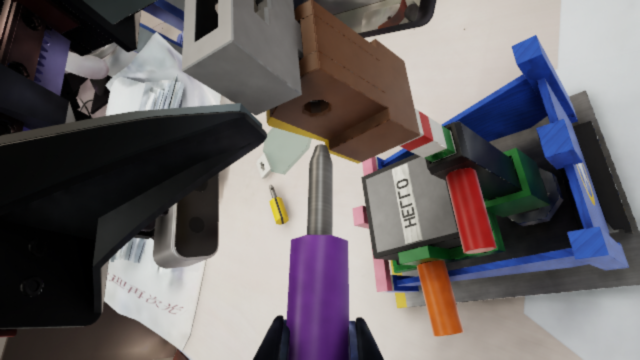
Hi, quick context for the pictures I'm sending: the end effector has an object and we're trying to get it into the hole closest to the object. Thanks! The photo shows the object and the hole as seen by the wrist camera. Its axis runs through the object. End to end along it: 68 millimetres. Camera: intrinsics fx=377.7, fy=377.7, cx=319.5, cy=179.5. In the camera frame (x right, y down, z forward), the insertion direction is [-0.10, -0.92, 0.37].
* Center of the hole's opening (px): [316, 108]
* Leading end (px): [321, 146]
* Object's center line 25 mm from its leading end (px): [319, 225]
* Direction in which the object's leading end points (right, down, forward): [0.02, -0.90, 0.44]
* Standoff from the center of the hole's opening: 11 mm
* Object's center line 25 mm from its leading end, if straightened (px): [330, 226]
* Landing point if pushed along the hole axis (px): [317, 115]

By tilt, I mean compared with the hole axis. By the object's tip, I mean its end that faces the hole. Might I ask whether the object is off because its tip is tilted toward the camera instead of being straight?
No

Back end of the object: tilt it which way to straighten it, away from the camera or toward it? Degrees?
Away from the camera, 4°

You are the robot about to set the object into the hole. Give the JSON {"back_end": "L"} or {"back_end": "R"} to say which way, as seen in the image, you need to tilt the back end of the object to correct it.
{"back_end": "R"}

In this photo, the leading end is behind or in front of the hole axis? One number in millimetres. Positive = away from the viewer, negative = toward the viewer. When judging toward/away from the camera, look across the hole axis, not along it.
4

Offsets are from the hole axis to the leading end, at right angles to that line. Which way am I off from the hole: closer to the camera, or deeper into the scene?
Deeper into the scene.

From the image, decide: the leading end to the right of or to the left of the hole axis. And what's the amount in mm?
0 mm

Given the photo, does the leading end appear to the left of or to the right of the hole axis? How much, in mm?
0 mm
